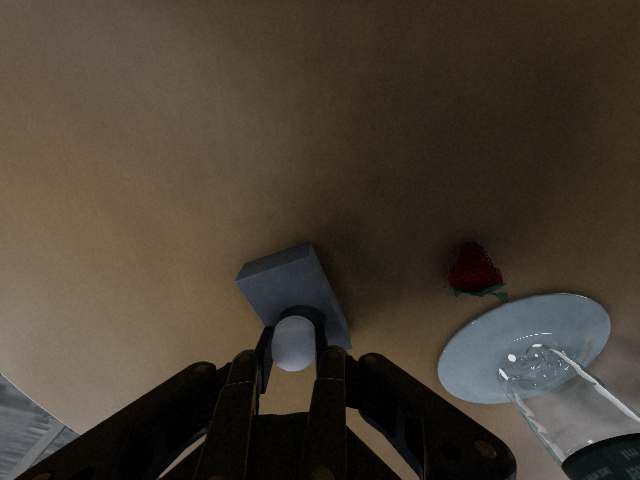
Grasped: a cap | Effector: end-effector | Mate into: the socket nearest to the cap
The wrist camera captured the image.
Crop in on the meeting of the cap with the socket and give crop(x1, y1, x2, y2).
crop(250, 260, 370, 380)
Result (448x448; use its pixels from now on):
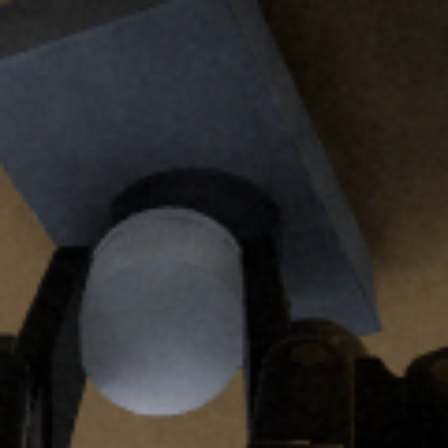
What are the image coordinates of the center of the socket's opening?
(194, 238)
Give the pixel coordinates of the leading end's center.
(168, 284)
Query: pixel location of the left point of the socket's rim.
(101, 233)
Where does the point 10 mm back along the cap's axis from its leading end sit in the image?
(164, 314)
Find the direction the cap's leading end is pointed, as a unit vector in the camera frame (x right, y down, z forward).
[-0.05, -0.11, 0.99]
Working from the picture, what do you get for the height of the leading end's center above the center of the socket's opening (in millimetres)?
5.7 mm
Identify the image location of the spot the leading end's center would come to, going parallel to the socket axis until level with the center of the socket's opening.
(170, 260)
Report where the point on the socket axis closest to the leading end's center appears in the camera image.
(193, 261)
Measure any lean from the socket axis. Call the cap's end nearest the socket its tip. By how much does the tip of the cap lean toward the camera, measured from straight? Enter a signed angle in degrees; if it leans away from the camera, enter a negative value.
-20°
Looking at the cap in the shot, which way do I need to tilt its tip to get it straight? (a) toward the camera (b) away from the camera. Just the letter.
a
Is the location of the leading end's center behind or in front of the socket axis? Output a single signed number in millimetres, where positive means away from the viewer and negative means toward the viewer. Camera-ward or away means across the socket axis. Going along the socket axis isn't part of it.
6.4
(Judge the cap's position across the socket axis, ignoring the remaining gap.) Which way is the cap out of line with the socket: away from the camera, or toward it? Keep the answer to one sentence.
It is out of line away from the camera.
